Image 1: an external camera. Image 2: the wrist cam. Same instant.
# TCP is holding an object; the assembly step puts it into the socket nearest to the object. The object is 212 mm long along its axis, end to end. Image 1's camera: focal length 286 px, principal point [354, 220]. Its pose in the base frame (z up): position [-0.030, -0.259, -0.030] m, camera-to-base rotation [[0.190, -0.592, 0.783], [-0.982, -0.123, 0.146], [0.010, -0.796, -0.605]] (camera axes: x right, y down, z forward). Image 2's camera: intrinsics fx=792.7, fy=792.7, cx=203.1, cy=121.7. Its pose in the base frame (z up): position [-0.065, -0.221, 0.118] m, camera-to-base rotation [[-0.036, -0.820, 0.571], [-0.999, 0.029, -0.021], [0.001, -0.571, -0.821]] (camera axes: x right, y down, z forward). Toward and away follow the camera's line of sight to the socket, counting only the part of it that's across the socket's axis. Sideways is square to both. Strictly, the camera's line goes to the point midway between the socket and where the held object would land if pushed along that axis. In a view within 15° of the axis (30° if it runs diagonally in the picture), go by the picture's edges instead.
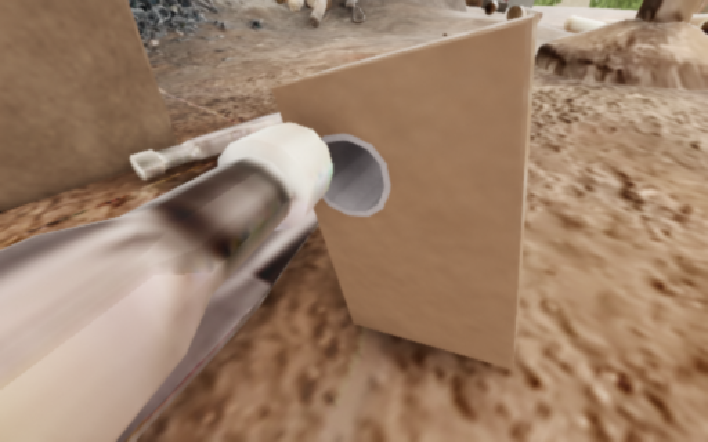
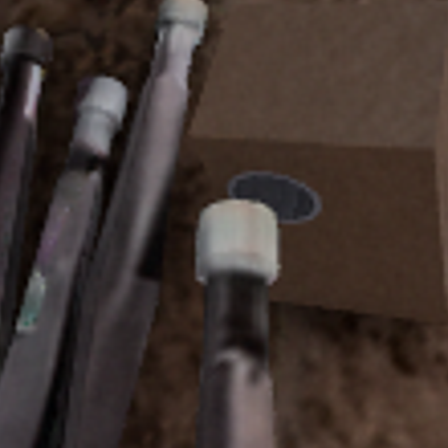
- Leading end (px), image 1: [296, 162]
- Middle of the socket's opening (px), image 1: [347, 178]
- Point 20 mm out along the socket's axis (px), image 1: [306, 214]
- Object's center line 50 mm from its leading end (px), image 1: [83, 324]
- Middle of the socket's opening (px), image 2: [273, 198]
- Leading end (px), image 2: [237, 216]
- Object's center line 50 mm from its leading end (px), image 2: [234, 411]
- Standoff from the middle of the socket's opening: 12.4 mm
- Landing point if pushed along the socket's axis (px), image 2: [248, 176]
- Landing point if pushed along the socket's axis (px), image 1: [324, 145]

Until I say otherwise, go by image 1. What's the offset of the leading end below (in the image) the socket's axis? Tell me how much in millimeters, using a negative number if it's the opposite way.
-11.1

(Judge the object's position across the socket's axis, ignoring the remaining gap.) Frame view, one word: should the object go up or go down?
down

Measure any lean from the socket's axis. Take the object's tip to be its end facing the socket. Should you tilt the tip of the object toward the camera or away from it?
toward
